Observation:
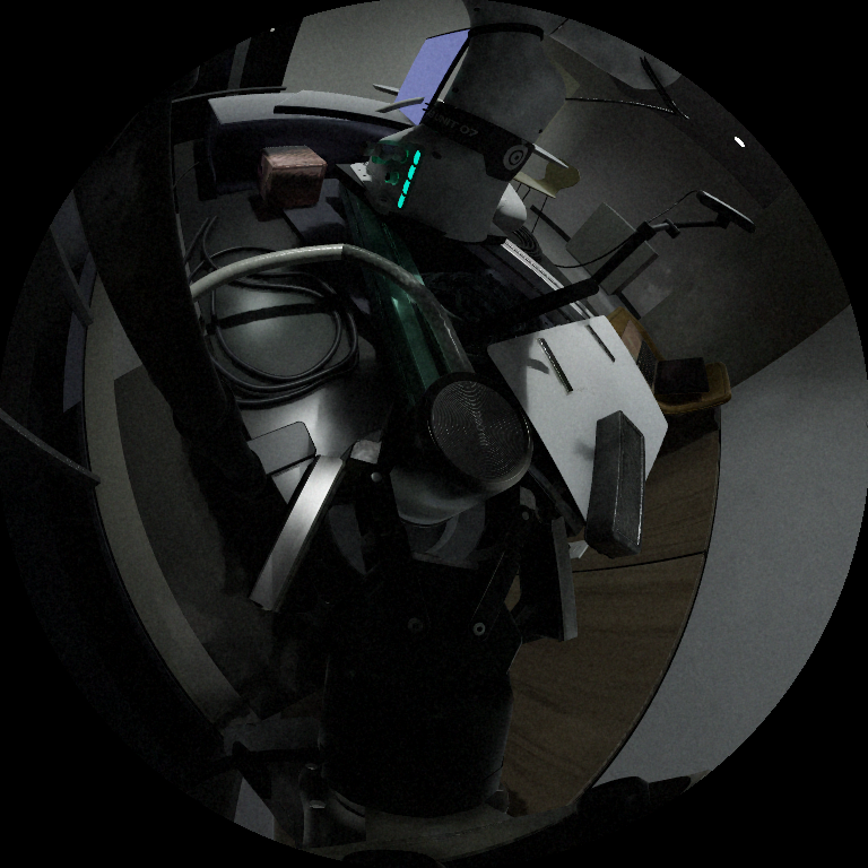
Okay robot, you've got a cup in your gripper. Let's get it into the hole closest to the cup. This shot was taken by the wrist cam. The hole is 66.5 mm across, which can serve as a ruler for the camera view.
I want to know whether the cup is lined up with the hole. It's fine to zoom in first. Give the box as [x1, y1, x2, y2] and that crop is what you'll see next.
[300, 370, 530, 600]
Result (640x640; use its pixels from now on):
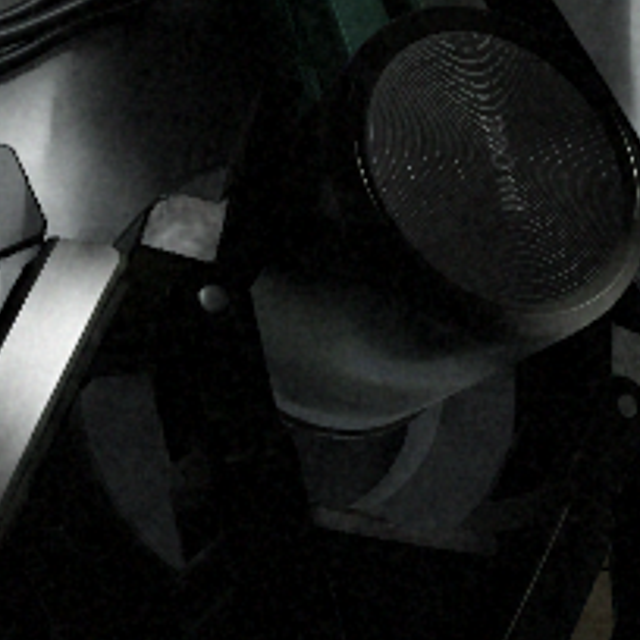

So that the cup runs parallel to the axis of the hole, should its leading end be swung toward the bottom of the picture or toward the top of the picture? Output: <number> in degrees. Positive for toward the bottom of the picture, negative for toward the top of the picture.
-2

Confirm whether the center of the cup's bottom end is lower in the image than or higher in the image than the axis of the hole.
Higher

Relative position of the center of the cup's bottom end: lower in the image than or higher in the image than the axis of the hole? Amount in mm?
Higher, 15.4 mm
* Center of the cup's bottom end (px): (339, 295)
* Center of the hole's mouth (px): (314, 374)
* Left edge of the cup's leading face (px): (197, 276)
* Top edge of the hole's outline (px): (317, 238)
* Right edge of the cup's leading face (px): (466, 309)
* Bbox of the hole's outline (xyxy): [170, 238, 443, 519]
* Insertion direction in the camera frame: [-0.39, 0.38, 0.84]
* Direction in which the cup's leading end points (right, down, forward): [-0.40, 0.41, 0.82]
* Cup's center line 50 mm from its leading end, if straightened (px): (446, 216)
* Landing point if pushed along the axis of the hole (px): (318, 310)
